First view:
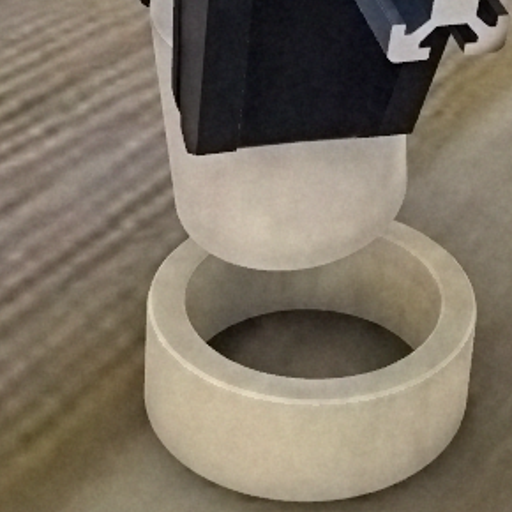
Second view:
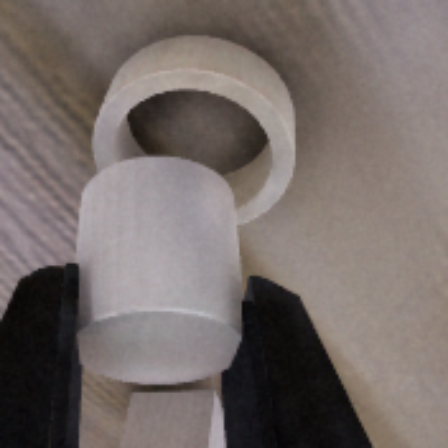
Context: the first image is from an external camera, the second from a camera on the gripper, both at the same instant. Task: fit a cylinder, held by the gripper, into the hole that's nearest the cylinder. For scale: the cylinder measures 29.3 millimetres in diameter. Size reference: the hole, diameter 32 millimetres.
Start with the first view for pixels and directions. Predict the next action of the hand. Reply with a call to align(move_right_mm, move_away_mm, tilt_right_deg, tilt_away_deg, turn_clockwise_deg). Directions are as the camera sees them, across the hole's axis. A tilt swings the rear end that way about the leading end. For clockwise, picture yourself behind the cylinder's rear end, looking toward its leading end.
align(3.8, -3.8, 6, 12, 0)
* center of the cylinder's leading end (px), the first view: [292, 185]
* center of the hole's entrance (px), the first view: [314, 291]
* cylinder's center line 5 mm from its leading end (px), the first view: [289, 156]
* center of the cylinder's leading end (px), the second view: [157, 206]
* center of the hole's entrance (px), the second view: [191, 158]
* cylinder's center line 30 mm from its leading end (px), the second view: [157, 347]
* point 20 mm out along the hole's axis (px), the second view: [179, 225]
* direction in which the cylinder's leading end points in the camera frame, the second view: [-0.01, -0.70, 0.72]
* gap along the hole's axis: 13.2 mm
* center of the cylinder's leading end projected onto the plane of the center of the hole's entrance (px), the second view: [167, 164]
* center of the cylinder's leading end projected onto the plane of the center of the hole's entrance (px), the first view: [286, 273]

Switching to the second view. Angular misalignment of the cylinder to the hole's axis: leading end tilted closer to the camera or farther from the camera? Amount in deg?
closer, 9°

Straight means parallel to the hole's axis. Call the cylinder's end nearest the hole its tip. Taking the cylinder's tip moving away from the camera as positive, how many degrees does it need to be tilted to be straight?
9°

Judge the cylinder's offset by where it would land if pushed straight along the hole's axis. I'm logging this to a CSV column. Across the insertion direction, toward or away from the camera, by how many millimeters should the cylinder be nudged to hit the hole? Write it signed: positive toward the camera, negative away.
2.7

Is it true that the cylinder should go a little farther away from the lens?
No

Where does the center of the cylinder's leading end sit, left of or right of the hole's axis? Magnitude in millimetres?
left, 4.6 mm

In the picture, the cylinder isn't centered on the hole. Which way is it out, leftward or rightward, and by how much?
Leftward, 4.6 mm
